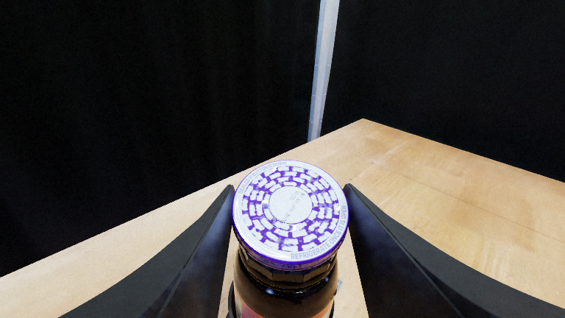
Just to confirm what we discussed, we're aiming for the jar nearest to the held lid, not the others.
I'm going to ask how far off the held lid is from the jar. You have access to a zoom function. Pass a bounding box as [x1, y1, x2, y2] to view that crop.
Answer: [200, 108, 410, 318]
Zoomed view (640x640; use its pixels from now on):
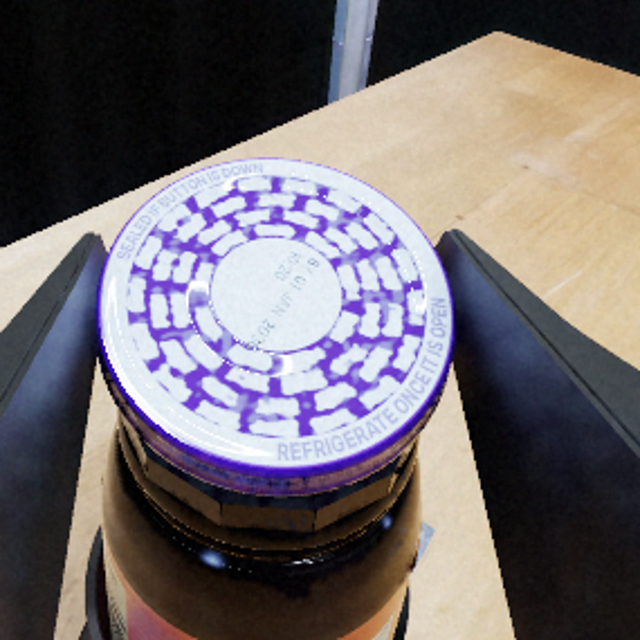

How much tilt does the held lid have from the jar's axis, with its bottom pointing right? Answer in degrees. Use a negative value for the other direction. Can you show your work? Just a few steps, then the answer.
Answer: Bottom at (274, 311)
10 mm back along its center line: (277, 282)
If it were straight, that would be at (277, 270)
The difference has a component of 1.1 px right
At about 5.55 px/mm, that's 1.1 / 5.55 = 0.2 mm
Its top leans asin(0.2 / 10) = 1° that way, so its bottom points left
So: -1

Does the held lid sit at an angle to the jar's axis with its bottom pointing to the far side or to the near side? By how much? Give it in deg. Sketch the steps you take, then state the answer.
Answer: If it were straight, the held lid would be seen about 47° from end-on
It's seen about 30° from end-on
Its top leans 47 - 30 = 17° to the near side, so its bottom points to the far side
So: Far side, 17°
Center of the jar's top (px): (271, 369)
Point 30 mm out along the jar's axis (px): (282, 251)
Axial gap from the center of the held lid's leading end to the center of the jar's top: 15.2 mm
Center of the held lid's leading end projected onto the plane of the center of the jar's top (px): (269, 367)
